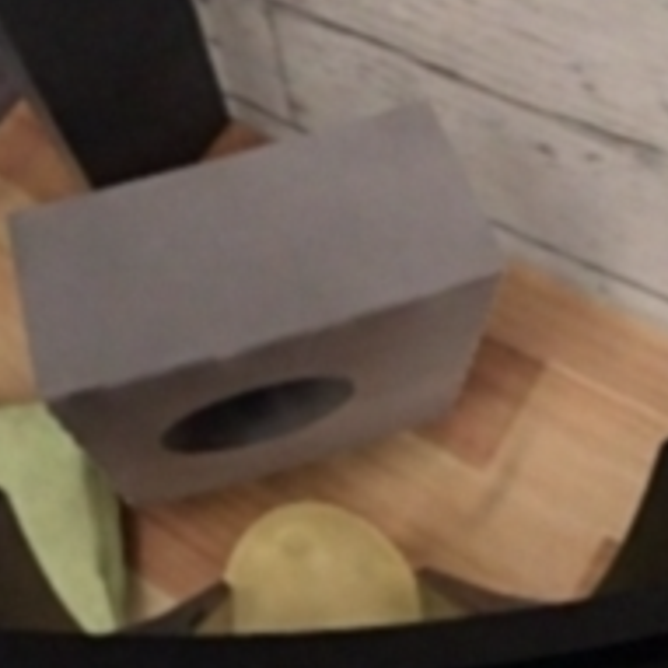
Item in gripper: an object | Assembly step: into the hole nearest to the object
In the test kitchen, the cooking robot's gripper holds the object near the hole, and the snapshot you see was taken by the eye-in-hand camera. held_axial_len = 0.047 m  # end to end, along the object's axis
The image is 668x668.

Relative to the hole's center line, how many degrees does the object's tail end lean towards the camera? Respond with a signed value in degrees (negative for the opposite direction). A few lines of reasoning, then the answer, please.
If it were straight, the object would be seen about 78° from end-on
It's seen about 85° from end-on
Its tail end leans 85 - 78 = 7° farther from the camera, so its leading end points closer to the camera
Answer: -7
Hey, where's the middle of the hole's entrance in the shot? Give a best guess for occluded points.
x=258, y=418
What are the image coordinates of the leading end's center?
x=285, y=505
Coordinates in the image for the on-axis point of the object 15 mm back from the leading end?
x=312, y=587
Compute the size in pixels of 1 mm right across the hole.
5.7
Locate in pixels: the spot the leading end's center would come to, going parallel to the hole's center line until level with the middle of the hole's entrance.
x=255, y=414
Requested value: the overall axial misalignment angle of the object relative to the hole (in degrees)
6
